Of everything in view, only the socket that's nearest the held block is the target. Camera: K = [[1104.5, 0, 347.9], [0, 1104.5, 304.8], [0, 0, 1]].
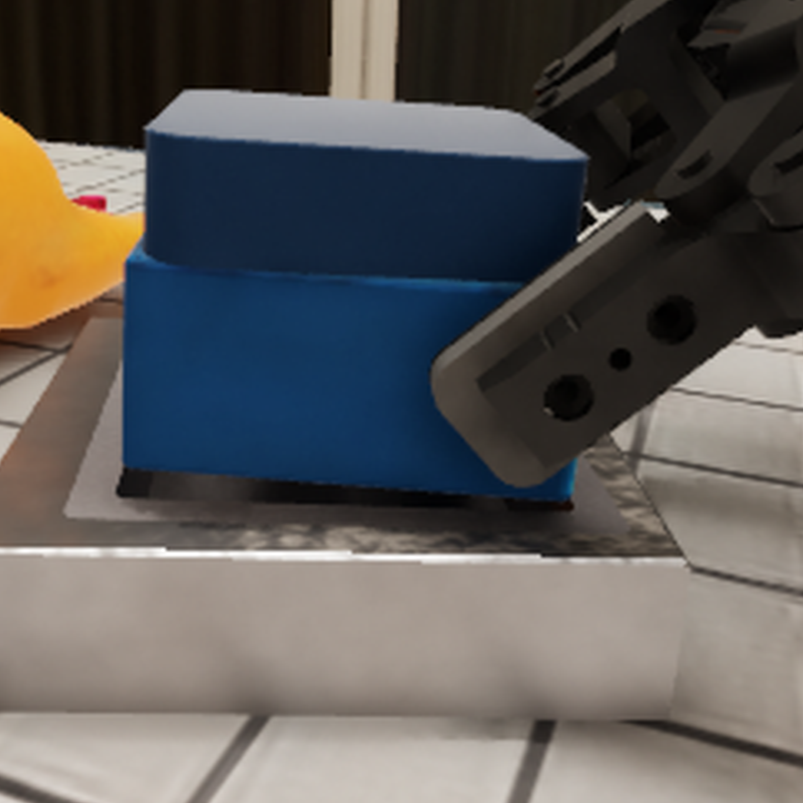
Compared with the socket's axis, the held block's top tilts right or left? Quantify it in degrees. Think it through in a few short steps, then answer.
Leading end at (341, 406)
30 mm back along its center line: (354, 236)
If it were straight, that would be at (348, 237)
The difference has a component of 6.1 px right
At about 6.07 px/mm, that's 6.1 / 6.07 = 1.0 mm
Its top leans asin(1.0 / 30) = 2° that way, so its leading end points left
=> Right, 2 degrees
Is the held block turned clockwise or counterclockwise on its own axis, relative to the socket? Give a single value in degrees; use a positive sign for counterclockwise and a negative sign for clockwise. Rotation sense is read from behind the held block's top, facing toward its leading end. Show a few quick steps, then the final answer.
Across its leading end, its midline runs from (145, 392) to (537, 419)
Matched to the socket, that would run from (144, 395) to (536, 416)
So it's rolled about 2° clockwise
=> -2
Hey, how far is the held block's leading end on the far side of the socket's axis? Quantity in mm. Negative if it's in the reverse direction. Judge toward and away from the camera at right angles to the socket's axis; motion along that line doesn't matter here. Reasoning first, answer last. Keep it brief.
Leading end at (341, 406), socket at (335, 415)
Gap along the axis ≈ 4.7 mm
Pushed straight in, it lands at (340, 431)
Its miss has a component of 15.2 px toward the camera
Scale that way ≈ 2.28 px/mm
Offset = 15.2 / 2.28 = 6.7 mm
=> -6.7
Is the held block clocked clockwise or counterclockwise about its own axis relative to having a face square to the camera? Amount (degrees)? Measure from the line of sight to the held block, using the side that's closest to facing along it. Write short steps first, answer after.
Across its leading end, its midline runs from (145, 392) to (537, 419)
Square to the camera, that would run from (145, 392) to (537, 420)
So it's rolled about 1° counterclockwise
=> Counterclockwise, 1 degree
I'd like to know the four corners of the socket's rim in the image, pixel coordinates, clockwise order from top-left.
(162, 345), (501, 353), (574, 511), (99, 502)
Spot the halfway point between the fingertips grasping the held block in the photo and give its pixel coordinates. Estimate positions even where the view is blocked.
(438, 349)
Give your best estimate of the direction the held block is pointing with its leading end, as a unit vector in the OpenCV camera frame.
[-0.07, 0.96, 0.28]
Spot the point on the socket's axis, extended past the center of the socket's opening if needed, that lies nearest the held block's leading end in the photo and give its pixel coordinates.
(336, 391)
